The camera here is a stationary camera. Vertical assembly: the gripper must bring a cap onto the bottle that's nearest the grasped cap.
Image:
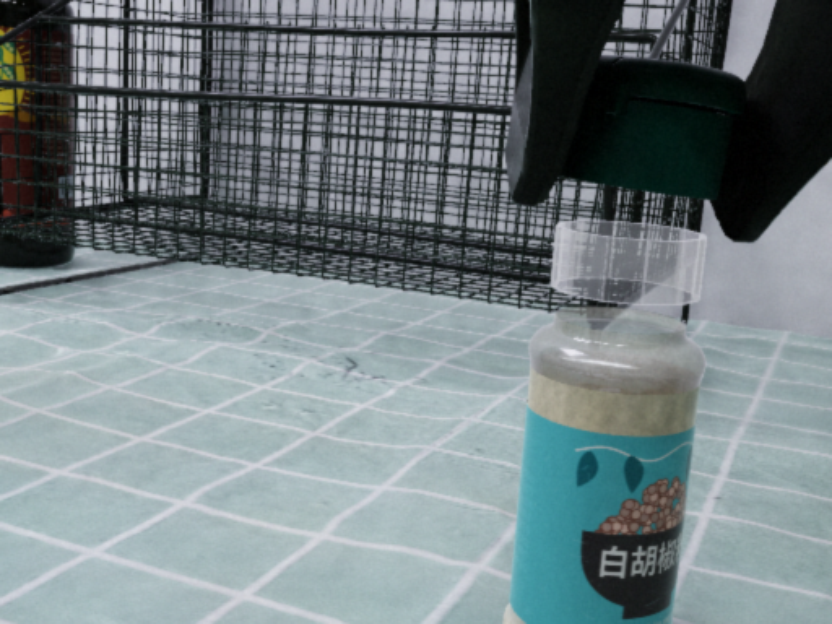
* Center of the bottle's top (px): (630, 229)
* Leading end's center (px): (634, 187)
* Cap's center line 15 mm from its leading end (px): (648, 113)
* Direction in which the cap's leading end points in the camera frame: [-0.15, 0.97, 0.18]
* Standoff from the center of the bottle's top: 8.9 mm
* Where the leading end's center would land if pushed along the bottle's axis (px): (630, 229)
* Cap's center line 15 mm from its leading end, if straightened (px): (642, 113)
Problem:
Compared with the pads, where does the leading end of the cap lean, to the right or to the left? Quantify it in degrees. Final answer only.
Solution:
1.3° right
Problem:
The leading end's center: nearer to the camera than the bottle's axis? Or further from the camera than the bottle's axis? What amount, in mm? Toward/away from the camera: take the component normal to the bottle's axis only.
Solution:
Unclear from this view: somewhere between 2.0 mm nearer and 11.0 mm further. I'd look again from closer, or from another side.
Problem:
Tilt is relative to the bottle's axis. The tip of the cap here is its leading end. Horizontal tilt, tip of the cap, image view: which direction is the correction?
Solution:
Right
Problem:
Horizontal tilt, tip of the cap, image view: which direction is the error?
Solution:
Left
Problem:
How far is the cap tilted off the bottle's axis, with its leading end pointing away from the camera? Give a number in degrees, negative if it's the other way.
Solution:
-2.1
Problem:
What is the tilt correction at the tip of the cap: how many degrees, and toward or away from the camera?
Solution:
2.1° away from the camera
